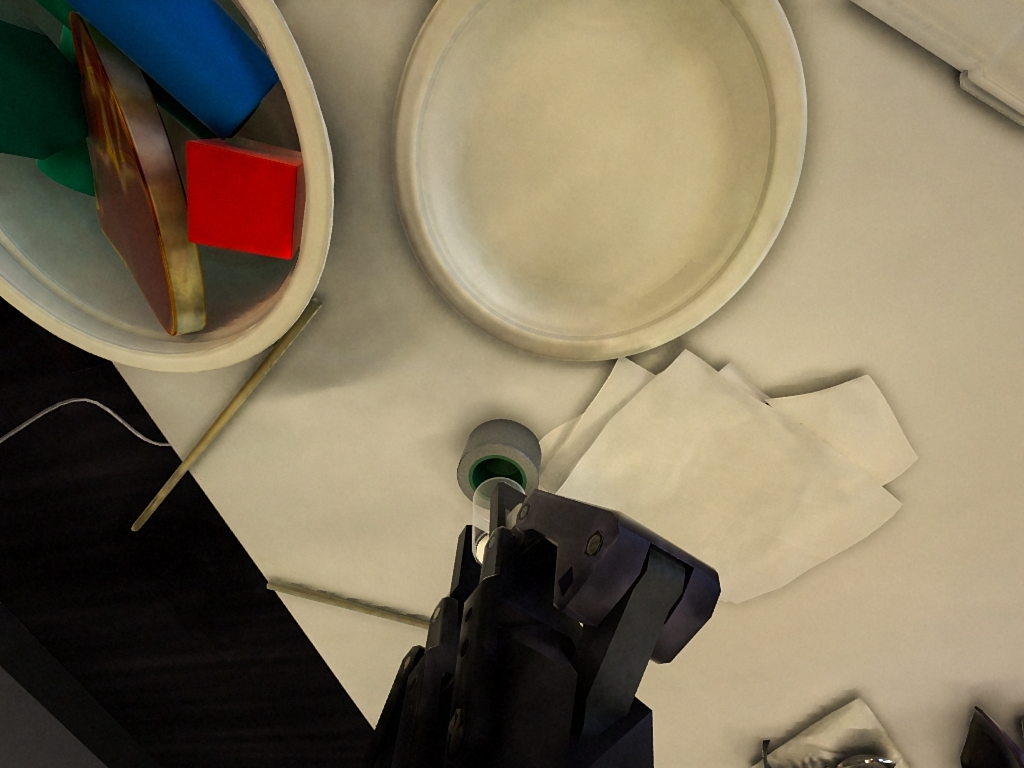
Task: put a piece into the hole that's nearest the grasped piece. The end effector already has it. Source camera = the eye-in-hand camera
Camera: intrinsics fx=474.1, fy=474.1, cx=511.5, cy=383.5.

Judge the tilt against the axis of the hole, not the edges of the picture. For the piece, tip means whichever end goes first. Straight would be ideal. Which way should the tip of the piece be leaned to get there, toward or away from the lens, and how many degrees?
Toward the lens, 9°
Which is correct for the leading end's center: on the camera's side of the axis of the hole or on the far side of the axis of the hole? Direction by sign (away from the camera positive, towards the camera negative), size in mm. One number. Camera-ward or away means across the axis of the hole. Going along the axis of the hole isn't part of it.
-5.5
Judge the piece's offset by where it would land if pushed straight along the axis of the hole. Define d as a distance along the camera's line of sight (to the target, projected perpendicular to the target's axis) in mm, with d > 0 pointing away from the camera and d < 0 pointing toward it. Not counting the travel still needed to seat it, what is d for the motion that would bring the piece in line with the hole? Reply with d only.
5.5
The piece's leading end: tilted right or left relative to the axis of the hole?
left
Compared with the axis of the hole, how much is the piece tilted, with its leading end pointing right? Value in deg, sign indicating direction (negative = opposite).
-6
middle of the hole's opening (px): (497,479)
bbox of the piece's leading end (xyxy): [472, 477, 526, 523]
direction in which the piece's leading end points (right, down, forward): [-0.02, -0.31, 0.95]
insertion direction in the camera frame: [0.11, -0.43, 0.89]
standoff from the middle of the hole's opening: 21.6 mm
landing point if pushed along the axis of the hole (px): (505,472)
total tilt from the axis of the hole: 11°
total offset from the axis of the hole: 6.4 mm
